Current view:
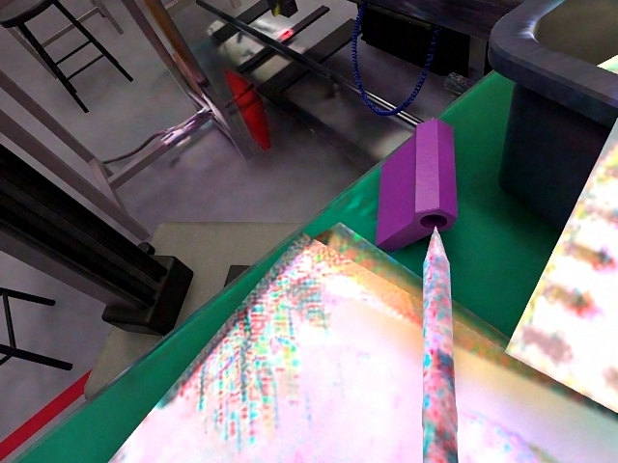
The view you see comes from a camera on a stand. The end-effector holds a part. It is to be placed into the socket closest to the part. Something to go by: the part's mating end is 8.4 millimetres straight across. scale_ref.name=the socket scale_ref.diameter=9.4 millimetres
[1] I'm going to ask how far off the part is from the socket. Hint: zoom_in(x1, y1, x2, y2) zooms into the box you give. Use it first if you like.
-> zoom_in(390, 190, 500, 300)
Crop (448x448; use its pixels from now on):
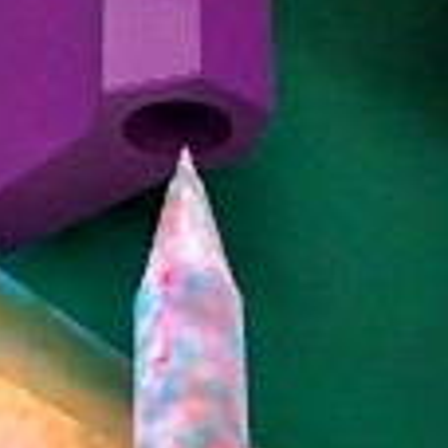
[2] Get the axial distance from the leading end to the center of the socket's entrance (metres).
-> 0.0026
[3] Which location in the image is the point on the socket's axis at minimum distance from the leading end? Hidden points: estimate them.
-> (177, 153)
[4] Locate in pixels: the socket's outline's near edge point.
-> (176, 99)
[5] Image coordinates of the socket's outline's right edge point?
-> (233, 127)
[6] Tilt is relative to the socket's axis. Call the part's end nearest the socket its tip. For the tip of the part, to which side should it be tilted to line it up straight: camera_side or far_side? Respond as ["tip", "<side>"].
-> ["tip", "camera_side"]
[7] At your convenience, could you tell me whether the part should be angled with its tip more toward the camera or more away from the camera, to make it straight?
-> Toward
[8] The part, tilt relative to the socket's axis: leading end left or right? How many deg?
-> 0.4° left
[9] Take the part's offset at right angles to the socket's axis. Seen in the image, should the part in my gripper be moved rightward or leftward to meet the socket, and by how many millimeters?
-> Leftward, 0.7 mm
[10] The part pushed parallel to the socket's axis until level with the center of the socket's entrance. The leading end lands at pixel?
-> (184, 126)
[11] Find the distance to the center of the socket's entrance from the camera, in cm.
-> 14.7 cm
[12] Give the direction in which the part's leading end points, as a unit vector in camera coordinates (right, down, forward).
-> [0.17, -0.79, 0.58]
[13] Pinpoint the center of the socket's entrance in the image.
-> (176, 129)
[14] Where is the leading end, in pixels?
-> (185, 150)
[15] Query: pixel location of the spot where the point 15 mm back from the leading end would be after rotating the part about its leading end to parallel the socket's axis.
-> (187, 302)
